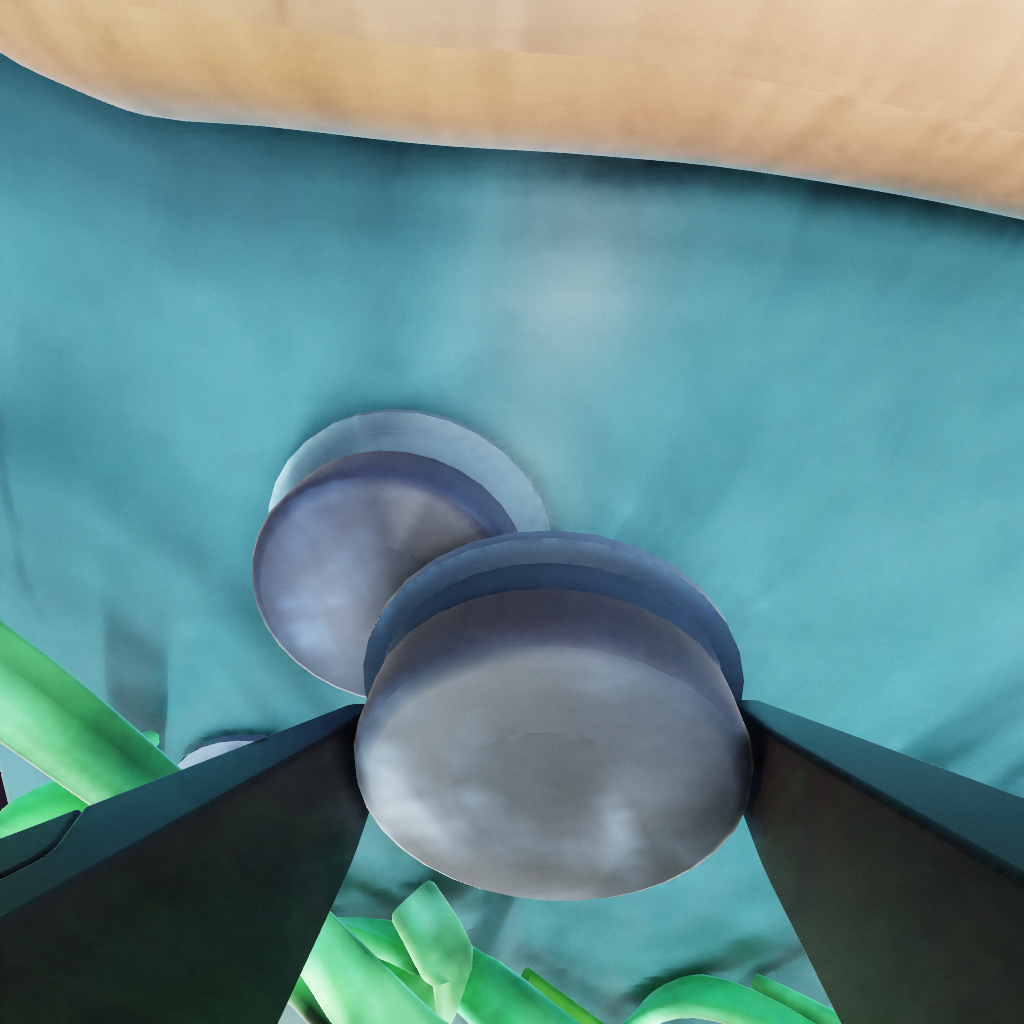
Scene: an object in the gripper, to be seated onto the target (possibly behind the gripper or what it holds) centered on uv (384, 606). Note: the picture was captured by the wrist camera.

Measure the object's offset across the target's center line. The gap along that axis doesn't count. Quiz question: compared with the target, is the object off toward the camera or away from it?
Away from it
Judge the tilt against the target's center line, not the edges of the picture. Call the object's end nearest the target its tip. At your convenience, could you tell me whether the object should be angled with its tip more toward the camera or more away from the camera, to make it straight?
Away
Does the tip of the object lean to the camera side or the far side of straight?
It leans to the camera side, by 2°.
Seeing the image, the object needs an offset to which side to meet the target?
The left
